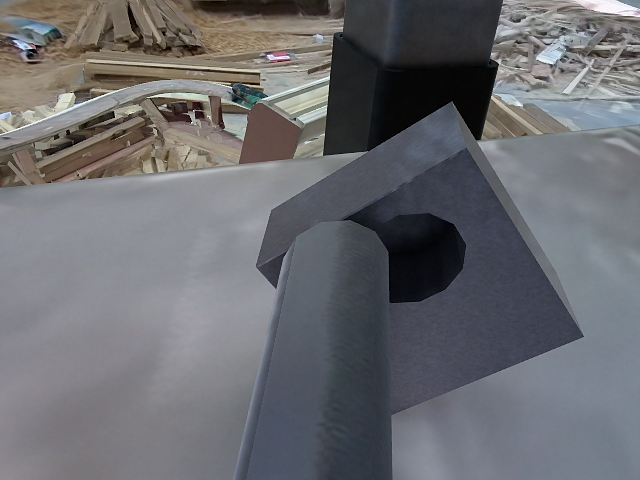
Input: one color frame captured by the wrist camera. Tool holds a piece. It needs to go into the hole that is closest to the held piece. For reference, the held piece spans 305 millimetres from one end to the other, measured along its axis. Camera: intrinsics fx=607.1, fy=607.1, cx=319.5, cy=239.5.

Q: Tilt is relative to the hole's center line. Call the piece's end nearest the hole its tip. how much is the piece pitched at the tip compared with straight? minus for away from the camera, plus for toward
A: -2°
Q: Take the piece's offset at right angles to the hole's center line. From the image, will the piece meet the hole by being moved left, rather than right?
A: No
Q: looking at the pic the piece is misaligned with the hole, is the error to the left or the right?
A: to the left
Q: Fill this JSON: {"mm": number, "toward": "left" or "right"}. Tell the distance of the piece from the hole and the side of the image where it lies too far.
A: {"mm": 25.5, "toward": "left"}
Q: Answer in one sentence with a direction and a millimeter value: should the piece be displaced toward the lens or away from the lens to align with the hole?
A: It should be displaced 2.7 mm away from the lens.
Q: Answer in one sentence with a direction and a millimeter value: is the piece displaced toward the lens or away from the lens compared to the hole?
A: It is displaced 2.7 mm toward the lens.
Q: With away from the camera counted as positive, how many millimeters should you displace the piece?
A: 2.7 mm
